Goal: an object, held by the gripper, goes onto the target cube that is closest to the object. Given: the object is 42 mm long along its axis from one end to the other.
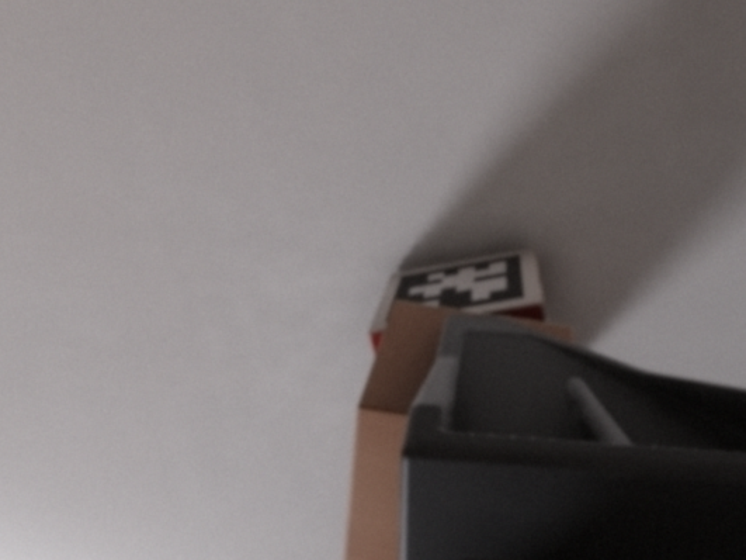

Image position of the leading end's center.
(472, 387)
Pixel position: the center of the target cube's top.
(471, 397)
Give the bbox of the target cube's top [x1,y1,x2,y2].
[365, 300, 573, 484]
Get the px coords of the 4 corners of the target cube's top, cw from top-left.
(365, 332), (544, 300), (573, 459), (405, 484)
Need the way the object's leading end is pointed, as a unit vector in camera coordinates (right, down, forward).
[0.08, -0.39, 0.92]
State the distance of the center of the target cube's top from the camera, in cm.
17.9 cm
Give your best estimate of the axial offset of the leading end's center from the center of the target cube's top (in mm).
3 mm
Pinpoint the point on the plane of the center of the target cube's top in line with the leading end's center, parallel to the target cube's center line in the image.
(473, 382)
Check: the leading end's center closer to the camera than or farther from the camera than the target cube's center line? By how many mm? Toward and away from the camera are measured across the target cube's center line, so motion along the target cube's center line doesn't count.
closer, 4 mm
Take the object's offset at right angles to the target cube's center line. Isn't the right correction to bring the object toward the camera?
No
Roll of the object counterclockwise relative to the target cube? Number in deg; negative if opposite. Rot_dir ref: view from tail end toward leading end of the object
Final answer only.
-20
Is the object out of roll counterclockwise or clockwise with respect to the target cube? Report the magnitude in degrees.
clockwise, 20 deg
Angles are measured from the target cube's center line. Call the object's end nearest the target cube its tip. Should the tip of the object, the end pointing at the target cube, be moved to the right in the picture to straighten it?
No
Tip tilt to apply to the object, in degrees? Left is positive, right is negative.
+2°
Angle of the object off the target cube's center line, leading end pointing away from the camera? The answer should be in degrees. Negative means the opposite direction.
-4
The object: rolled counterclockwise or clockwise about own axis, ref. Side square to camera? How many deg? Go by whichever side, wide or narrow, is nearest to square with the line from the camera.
clockwise, 3 deg
